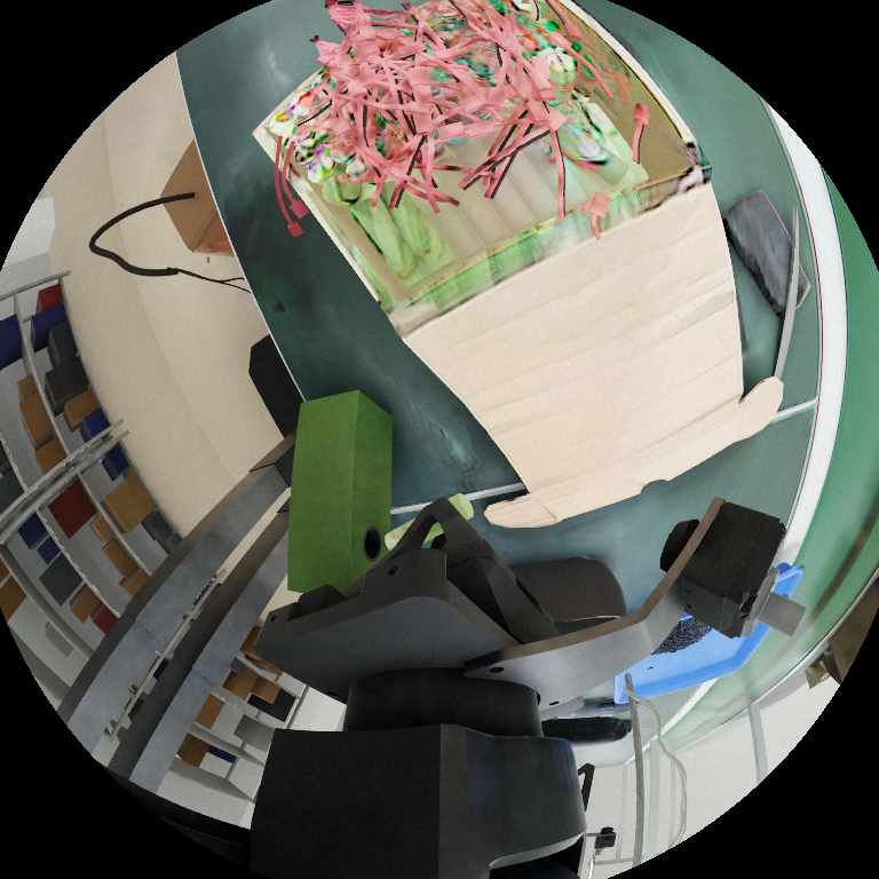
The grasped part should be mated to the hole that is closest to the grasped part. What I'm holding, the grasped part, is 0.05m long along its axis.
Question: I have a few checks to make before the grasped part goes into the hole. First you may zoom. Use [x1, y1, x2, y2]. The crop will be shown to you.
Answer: [340, 480, 460, 600]
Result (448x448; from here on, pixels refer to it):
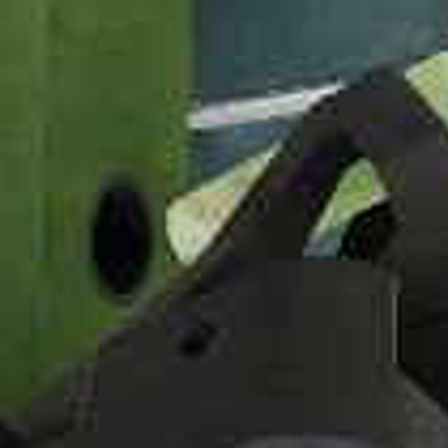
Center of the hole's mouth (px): (122, 239)
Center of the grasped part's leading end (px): (192, 245)
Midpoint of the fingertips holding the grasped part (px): (386, 124)
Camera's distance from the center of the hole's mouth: 18.5 cm
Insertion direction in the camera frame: [-0.95, 0.11, 0.30]
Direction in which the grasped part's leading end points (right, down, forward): [-0.82, 0.53, 0.22]
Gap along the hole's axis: 9.6 mm
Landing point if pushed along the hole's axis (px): (137, 243)
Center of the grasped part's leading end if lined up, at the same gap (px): (178, 241)

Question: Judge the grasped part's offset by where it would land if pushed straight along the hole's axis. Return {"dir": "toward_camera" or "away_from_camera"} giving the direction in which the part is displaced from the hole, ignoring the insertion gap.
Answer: {"dir": "away_from_camera"}

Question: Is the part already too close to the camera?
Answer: No
